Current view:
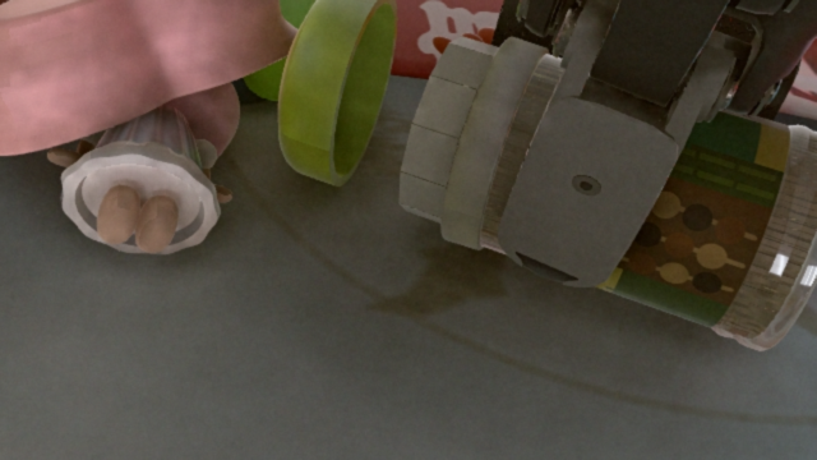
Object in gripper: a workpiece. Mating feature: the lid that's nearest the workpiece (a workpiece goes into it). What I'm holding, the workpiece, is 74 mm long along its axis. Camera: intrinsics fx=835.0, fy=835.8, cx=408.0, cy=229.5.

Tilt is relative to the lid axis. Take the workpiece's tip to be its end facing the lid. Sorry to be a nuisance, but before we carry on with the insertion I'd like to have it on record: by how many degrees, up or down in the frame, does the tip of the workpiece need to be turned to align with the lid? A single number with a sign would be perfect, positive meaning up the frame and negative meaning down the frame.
-1.8°
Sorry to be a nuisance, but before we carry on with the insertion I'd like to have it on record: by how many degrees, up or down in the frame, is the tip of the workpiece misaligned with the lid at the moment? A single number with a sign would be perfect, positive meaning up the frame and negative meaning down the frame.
+1.8°
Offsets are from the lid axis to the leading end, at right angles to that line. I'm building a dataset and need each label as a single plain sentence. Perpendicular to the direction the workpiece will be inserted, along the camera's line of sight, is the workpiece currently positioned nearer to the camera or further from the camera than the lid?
It is positioned nearer to the camera.
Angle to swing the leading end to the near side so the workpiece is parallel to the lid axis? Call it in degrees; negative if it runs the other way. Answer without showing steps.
4.6
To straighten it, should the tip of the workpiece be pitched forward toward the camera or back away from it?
The tip should be pitched forward toward the camera.
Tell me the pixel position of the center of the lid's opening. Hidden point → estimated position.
[365, 91]
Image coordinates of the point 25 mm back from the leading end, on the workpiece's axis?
[550, 163]
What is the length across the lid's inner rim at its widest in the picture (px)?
179
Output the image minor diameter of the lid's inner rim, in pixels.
39
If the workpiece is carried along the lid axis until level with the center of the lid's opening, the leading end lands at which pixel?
[352, 101]
